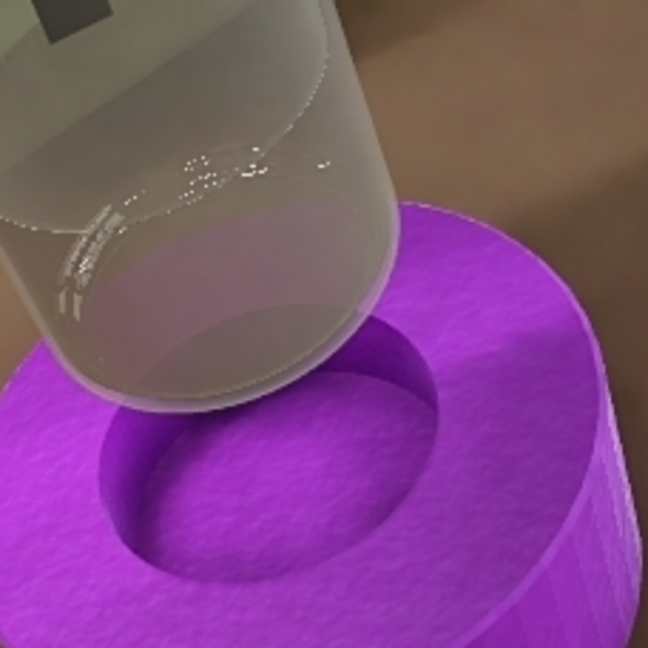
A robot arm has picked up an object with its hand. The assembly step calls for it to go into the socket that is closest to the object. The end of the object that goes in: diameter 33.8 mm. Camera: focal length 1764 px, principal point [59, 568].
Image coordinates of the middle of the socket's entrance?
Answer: [262, 437]
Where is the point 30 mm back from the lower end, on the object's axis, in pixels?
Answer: [112, 29]
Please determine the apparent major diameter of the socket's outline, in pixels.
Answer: 355 px
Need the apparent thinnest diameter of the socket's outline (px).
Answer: 260 px
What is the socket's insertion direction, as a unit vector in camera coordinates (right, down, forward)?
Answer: [0.37, 0.56, 0.74]
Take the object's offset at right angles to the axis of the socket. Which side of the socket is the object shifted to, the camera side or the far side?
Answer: The far side, 2.7 mm.
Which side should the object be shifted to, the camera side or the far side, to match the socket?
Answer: The camera side, 2.7 mm.
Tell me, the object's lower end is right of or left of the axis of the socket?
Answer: Right
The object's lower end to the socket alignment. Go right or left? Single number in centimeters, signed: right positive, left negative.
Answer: -0.27
